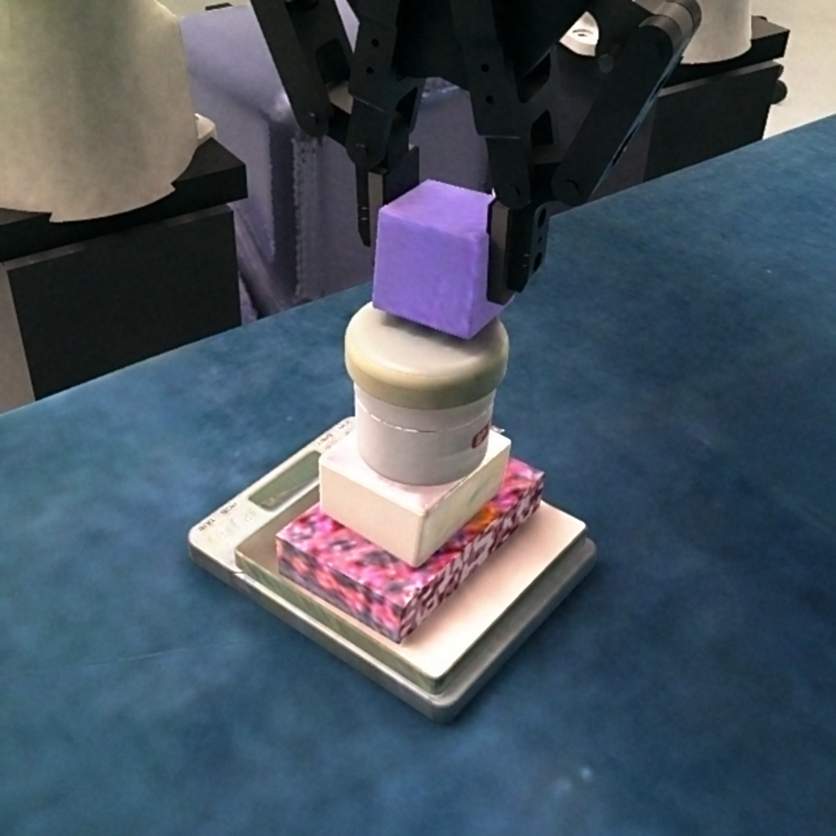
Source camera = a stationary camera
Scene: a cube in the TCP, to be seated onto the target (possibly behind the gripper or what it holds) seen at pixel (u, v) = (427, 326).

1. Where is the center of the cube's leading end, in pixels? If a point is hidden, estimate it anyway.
[442, 304]
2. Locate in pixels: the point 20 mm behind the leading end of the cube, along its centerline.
[448, 250]
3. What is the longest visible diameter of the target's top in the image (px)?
146
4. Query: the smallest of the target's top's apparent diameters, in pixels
81
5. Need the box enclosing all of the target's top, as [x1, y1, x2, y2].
[354, 287, 500, 368]
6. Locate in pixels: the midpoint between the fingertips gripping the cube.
[449, 257]
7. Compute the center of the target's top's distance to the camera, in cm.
37.3 cm
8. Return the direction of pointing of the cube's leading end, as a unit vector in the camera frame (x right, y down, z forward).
[-0.09, 0.84, 0.54]
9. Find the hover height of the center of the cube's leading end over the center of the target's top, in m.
0.0031
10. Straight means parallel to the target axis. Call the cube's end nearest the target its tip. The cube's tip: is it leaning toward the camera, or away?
toward
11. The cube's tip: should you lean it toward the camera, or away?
away
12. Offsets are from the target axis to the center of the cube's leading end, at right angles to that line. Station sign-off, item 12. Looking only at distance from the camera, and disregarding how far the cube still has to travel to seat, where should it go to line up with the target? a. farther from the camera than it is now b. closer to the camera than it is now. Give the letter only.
b
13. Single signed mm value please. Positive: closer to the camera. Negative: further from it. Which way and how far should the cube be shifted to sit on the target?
8.8
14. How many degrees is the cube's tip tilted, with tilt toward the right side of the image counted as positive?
-3°
